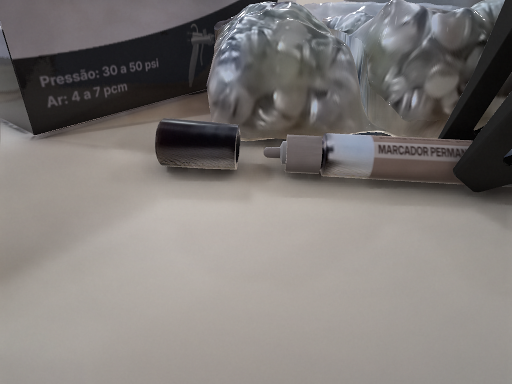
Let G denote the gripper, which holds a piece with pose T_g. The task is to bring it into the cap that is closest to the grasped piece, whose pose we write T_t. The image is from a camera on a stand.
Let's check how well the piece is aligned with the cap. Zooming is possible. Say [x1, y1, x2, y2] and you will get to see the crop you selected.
[230, 100, 360, 230]
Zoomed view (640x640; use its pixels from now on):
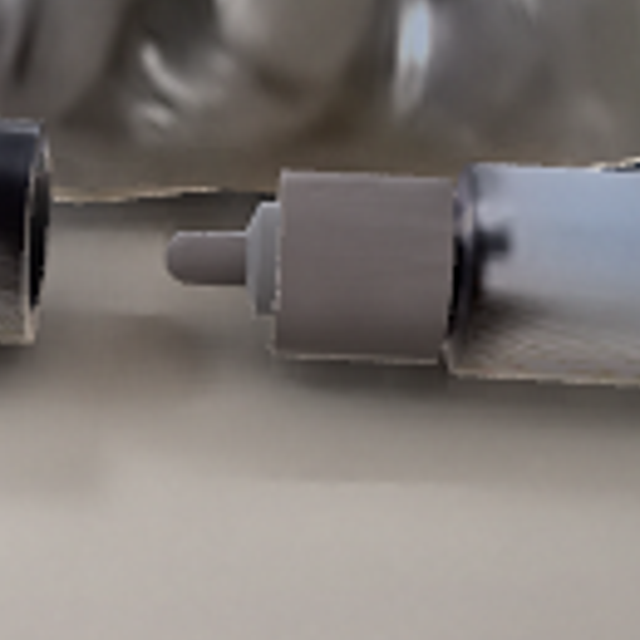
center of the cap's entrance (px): (37, 235)
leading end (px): (163, 256)
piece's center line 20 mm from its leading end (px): (398, 270)
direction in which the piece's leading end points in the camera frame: [-1.00, -0.06, 0.04]
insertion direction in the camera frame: [-1.00, -0.08, 0.05]
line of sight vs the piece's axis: 88°
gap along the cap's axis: 10.6 mm
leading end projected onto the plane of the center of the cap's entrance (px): (39, 247)

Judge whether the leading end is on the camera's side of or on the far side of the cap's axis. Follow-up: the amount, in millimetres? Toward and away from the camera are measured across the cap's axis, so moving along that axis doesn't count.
Unclear from this view: probably between 4.0 mm to the camera's side and 11.0 mm to the far side. I'd look again from closer, or from another side.

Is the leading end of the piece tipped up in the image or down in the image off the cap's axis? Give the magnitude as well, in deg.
down, 1°

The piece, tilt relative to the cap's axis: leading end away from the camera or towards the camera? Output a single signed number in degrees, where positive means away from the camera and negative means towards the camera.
-1
